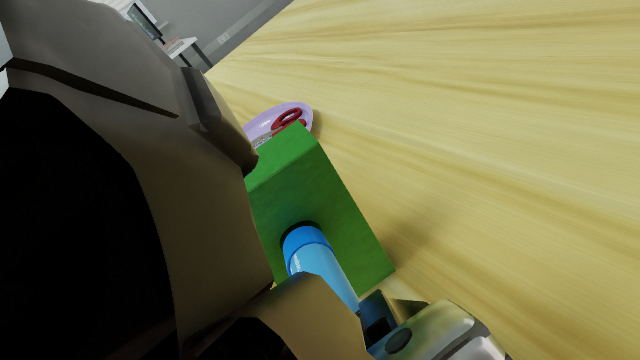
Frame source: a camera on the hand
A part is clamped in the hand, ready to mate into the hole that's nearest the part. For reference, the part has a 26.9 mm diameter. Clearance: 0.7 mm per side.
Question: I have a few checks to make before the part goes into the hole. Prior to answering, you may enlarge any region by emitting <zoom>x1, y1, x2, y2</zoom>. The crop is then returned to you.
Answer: <zoom>230, 180, 350, 300</zoom>
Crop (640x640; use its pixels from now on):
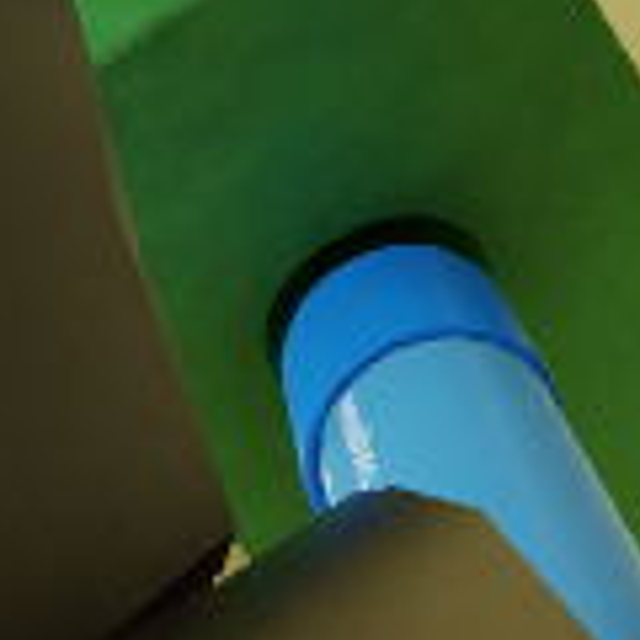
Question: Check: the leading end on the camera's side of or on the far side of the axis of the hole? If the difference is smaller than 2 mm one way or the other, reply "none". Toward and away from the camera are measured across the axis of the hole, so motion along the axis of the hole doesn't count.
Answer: none
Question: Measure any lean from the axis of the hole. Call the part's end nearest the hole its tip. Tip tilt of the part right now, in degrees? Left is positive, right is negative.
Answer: -2°
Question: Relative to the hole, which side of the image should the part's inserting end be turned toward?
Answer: Left
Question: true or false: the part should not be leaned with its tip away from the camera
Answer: true
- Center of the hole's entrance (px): (380, 311)
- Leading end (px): (397, 350)
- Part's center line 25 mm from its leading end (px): (445, 471)
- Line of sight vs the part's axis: 30°
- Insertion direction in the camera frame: [-0.37, -0.50, 0.78]
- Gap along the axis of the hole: 7.3 mm
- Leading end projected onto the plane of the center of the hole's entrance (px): (377, 308)
